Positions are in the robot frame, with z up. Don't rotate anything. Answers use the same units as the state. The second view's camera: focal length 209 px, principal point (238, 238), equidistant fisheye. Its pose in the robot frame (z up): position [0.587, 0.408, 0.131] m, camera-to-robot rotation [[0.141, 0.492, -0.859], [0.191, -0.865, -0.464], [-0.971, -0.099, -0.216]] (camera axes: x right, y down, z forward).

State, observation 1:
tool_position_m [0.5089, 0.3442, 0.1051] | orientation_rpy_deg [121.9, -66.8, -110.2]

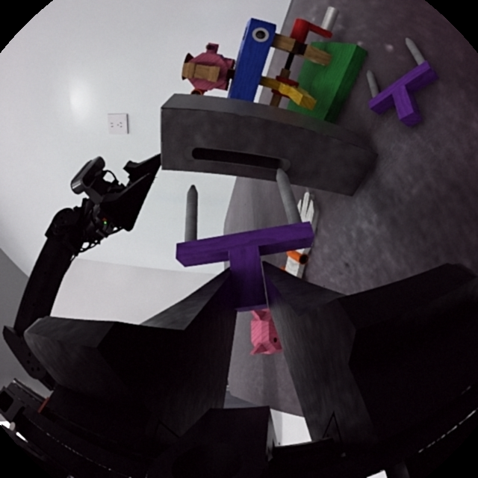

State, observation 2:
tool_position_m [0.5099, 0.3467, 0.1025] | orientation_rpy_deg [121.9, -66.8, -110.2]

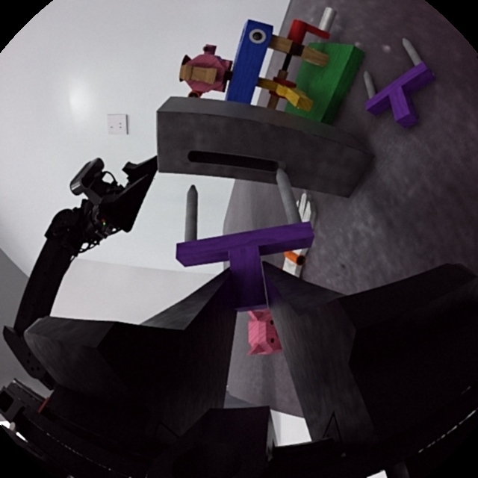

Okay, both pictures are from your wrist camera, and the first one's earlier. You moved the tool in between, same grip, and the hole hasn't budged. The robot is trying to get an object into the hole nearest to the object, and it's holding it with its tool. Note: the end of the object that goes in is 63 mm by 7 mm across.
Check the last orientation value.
[121.9, -66.8, -110.2]

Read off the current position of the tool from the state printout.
[0.5099, 0.3467, 0.1025]

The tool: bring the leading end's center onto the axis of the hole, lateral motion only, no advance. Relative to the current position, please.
[0.0003, 0.0007, 0.0000]
